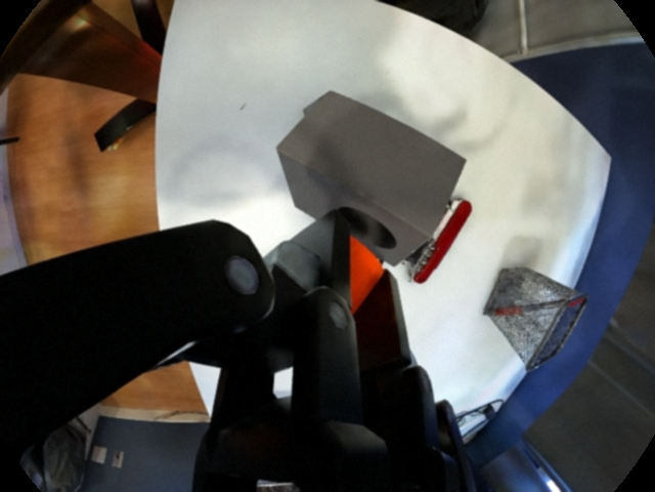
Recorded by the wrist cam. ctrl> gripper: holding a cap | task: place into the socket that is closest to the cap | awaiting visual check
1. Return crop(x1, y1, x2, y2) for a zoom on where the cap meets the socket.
crop(310, 180, 480, 350)
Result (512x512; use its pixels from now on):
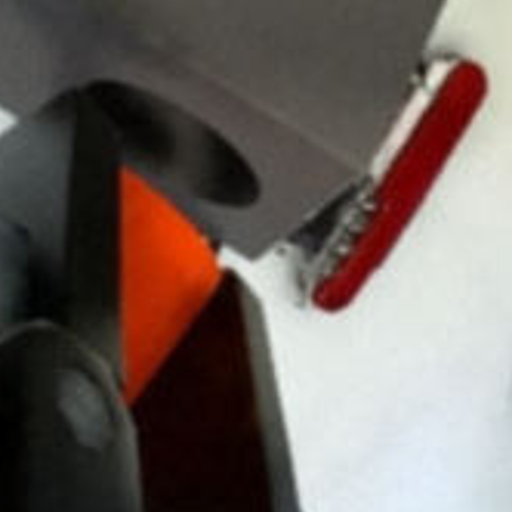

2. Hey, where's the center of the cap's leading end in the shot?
(127, 214)

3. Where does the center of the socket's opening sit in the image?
(169, 147)

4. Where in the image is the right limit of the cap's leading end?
(217, 283)

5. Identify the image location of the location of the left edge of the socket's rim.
(81, 92)

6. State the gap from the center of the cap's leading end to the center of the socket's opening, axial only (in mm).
13.5

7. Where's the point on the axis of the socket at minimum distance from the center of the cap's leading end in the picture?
(117, 229)

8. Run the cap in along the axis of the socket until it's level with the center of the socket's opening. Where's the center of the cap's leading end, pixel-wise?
(183, 124)

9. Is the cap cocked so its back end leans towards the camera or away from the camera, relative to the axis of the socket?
Towards

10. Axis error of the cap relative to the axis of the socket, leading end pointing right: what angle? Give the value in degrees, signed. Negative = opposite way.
5

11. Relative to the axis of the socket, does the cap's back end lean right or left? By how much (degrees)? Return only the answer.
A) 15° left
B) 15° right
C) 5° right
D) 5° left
D

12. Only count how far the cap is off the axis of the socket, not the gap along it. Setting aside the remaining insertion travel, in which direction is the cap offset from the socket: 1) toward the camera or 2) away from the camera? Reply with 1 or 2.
1

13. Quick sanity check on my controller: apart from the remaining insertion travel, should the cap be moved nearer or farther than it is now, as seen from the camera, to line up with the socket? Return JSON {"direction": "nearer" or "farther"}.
{"direction": "farther"}
